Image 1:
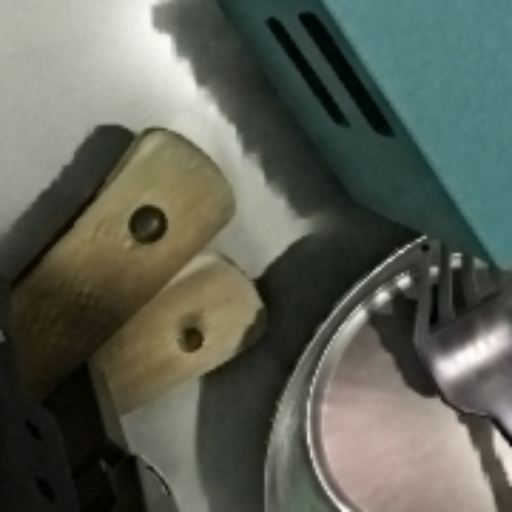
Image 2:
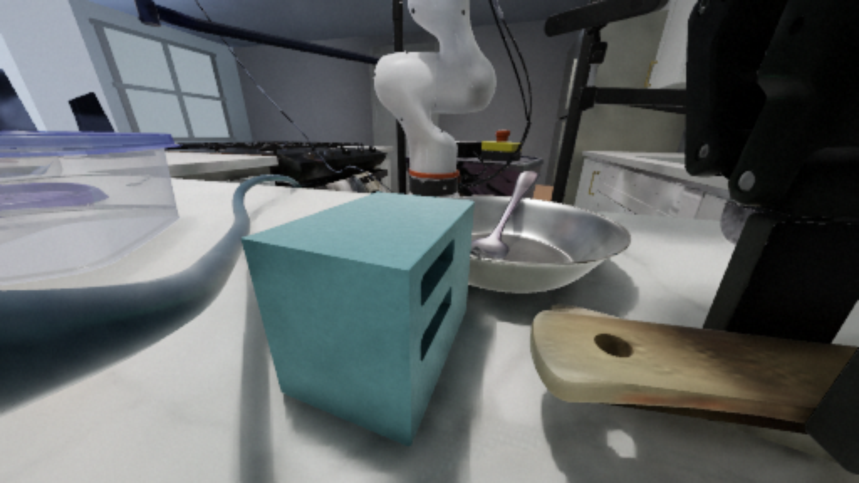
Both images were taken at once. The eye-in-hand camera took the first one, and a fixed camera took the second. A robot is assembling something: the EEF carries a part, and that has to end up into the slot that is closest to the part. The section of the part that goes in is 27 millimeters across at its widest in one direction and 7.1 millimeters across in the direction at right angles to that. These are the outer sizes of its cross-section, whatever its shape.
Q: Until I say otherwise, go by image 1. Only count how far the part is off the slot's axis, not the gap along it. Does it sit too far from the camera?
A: Yes.

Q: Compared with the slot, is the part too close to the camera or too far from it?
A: Too far

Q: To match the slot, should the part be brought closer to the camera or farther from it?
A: Closer

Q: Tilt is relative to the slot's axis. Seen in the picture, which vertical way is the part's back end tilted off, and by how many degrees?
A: Down, 8°

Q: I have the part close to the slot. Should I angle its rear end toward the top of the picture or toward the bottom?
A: Top

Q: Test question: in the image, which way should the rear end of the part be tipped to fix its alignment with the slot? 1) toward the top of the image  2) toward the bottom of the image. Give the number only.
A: 1
